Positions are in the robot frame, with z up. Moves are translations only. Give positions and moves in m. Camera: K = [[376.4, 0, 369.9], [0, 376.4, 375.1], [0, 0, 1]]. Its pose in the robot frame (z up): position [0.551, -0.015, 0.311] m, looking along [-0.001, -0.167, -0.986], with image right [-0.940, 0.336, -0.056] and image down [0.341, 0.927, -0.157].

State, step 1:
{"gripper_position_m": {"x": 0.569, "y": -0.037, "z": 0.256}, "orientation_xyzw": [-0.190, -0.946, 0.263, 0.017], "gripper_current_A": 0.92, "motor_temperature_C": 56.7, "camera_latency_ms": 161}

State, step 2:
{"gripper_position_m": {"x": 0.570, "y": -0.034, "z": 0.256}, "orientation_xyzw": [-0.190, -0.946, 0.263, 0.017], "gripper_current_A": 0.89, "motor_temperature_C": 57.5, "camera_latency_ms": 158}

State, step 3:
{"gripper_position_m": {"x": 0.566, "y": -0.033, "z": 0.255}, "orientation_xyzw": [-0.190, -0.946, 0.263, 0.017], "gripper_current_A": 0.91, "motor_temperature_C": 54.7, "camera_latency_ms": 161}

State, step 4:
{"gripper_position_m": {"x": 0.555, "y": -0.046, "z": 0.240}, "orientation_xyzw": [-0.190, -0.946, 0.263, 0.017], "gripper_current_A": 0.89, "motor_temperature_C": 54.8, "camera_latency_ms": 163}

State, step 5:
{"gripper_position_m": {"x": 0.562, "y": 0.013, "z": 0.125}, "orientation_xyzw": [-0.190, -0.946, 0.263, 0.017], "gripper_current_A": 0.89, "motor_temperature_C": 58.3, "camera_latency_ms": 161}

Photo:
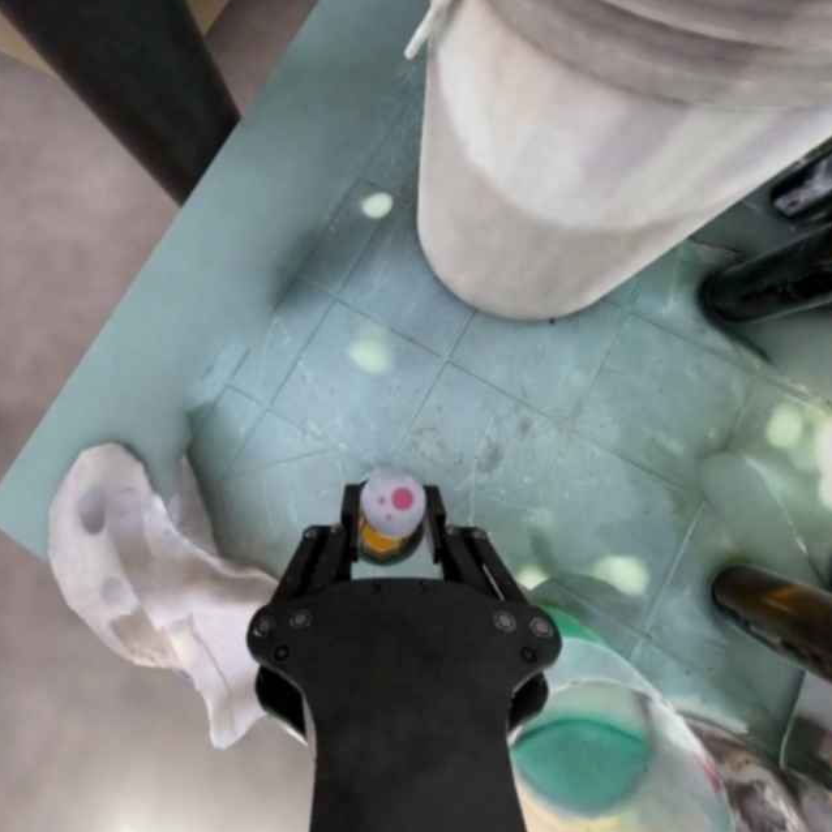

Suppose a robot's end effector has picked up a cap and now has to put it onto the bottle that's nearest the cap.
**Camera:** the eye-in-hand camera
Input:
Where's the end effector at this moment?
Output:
{"x": 0.562, "y": 0.013, "z": 0.125}
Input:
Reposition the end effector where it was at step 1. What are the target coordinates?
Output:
{"x": 0.569, "y": -0.037, "z": 0.256}
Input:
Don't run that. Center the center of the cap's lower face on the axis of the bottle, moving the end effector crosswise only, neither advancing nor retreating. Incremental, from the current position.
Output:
{"x": 0.011, "y": 0.016, "z": 0.000}
